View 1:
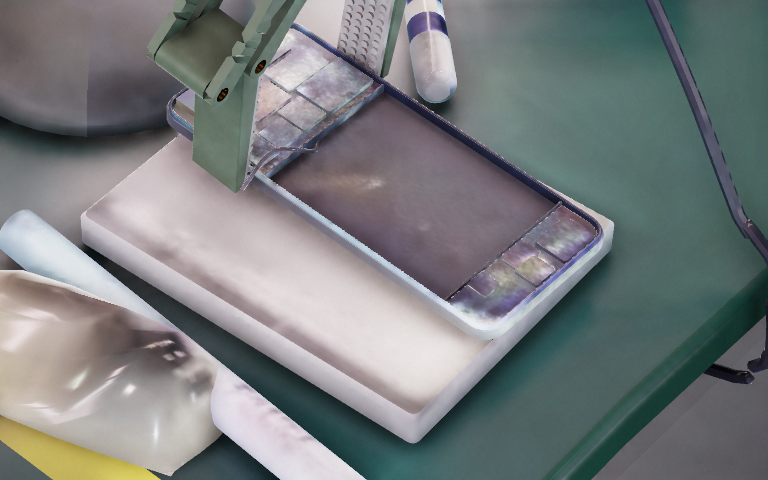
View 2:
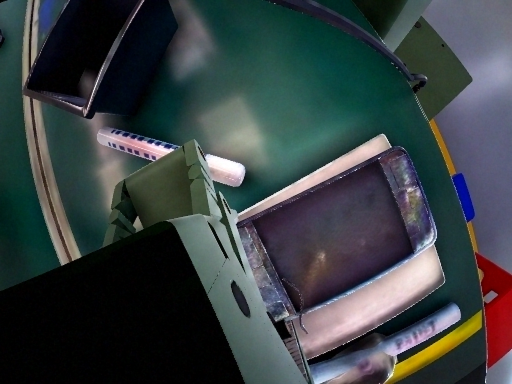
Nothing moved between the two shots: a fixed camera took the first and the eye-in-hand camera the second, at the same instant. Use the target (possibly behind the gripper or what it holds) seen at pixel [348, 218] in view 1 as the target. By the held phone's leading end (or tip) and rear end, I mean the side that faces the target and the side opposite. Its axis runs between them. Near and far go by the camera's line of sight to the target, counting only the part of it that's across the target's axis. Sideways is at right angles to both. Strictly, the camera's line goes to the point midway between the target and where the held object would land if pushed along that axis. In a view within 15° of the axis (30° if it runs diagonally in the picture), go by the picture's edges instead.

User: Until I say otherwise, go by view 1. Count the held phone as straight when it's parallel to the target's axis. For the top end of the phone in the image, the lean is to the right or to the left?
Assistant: right
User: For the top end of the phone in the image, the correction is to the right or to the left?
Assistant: left
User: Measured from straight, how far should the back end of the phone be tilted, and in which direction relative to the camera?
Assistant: 2°, away from the camera
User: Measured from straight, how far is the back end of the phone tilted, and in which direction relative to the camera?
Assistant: 2°, toward the camera
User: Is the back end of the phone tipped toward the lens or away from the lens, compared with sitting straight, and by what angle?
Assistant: Toward the lens, 2°
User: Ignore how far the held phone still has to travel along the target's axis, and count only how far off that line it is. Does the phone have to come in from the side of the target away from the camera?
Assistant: Yes
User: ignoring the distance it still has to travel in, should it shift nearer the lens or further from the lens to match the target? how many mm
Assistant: nearer the lens, 16.1 mm
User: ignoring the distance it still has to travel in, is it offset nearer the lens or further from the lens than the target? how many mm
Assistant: further from the lens, 16.1 mm
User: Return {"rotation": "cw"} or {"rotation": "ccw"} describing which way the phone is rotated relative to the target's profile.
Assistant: {"rotation": "cw"}
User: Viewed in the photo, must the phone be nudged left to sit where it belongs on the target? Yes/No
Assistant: Yes
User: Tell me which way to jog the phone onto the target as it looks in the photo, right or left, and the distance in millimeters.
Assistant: Left, 12.3 millimeters
